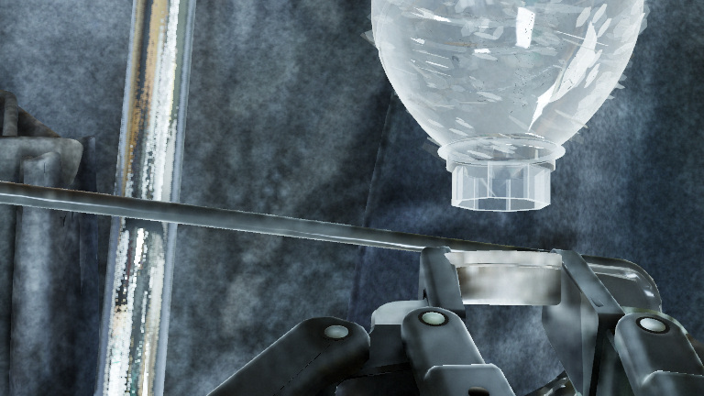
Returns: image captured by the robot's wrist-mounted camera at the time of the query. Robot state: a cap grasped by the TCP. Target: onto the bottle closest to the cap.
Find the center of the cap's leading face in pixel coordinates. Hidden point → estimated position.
(500, 254)

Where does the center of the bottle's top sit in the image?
(499, 204)

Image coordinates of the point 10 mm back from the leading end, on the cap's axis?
(501, 296)

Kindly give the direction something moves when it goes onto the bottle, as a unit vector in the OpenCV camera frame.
[0.04, -0.99, 0.15]

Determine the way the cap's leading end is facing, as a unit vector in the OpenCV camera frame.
[0.02, -0.99, 0.15]

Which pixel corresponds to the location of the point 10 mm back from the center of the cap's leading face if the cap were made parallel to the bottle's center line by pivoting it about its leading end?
(500, 296)

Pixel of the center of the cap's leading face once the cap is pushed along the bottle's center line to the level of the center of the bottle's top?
(501, 208)

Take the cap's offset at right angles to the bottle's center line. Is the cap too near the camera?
No

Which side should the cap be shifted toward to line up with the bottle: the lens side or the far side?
the lens side

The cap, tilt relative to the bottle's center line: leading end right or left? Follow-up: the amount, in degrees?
left, 1°
